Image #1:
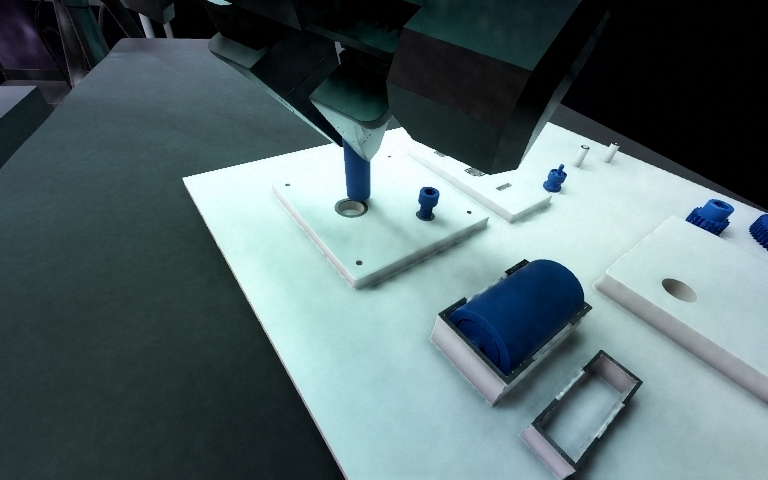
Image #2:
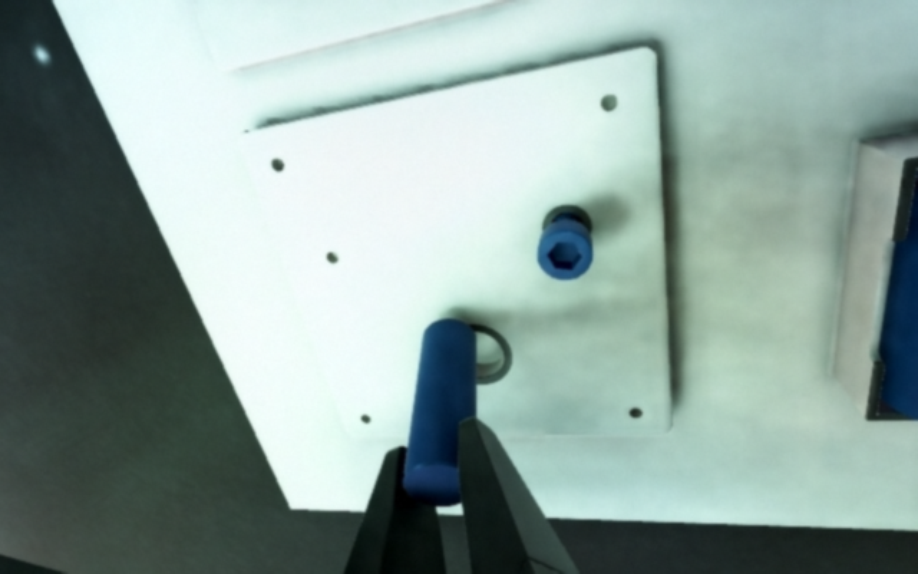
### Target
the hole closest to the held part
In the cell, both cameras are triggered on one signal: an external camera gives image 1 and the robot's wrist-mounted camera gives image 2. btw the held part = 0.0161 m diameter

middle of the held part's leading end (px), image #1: [358, 193]
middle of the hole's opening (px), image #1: [351, 207]
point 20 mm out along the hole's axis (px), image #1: [351, 181]
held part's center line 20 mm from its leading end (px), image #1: [357, 171]
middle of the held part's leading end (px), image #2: [449, 338]
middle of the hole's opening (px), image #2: [476, 355]
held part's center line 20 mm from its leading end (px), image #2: [446, 388]
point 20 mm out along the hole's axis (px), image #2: [463, 396]
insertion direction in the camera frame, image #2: [0.21, -0.44, 0.87]
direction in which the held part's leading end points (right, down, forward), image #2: [0.03, -0.57, 0.82]
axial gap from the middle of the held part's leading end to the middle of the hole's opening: 4.7 mm
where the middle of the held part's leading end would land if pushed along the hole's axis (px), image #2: [453, 330]
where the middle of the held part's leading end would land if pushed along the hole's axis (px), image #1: [358, 199]
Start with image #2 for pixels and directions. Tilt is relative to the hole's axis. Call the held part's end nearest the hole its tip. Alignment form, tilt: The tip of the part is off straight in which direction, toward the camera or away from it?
The tip is off straight by 5° toward the camera.
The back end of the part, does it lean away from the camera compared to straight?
Yes
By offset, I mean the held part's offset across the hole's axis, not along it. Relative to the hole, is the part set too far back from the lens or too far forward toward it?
Too far forward toward the lens, 5.5 mm.
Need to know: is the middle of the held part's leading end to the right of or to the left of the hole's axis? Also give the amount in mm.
9.4 mm left
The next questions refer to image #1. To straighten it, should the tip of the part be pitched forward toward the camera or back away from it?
The tip should be pitched forward toward the camera.
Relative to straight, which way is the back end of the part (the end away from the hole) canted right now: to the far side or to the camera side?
Camera side
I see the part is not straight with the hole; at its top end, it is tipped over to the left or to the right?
It is tipped to the left.
